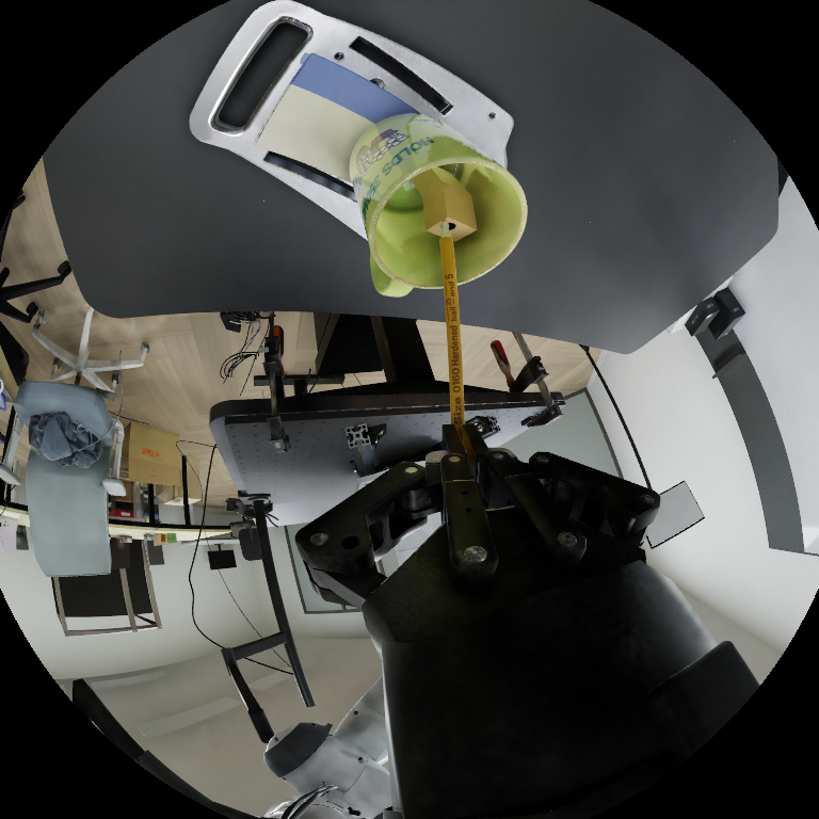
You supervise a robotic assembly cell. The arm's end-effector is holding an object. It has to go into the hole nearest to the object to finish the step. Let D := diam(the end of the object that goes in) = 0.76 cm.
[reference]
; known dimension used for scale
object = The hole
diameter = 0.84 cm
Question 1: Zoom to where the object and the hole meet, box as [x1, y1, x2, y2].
[390, 190, 500, 300]
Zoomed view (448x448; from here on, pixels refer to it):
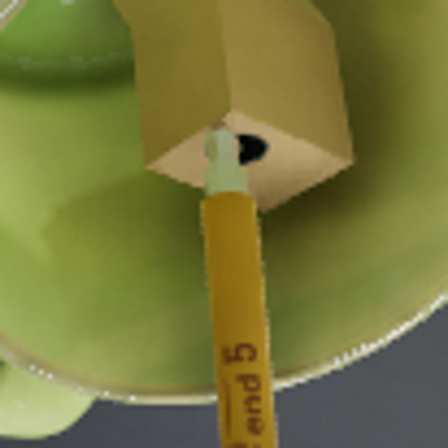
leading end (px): (221, 133)
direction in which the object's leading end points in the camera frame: [-0.06, -0.99, -0.12]
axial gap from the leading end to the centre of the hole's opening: 1.9 mm
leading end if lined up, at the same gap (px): (238, 159)
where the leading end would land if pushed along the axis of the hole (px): (220, 123)
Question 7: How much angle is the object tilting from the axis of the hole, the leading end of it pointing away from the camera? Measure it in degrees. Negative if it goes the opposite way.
-6
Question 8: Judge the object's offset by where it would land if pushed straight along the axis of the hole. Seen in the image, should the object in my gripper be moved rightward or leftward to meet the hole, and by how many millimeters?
Rightward, 2.0 mm
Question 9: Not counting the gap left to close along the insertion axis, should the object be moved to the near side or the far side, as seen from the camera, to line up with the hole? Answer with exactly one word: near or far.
far
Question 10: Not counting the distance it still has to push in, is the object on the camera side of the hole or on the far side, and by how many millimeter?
On the camera side, 7.8 mm.
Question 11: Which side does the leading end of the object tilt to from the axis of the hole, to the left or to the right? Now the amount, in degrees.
0°
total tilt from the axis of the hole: 6°
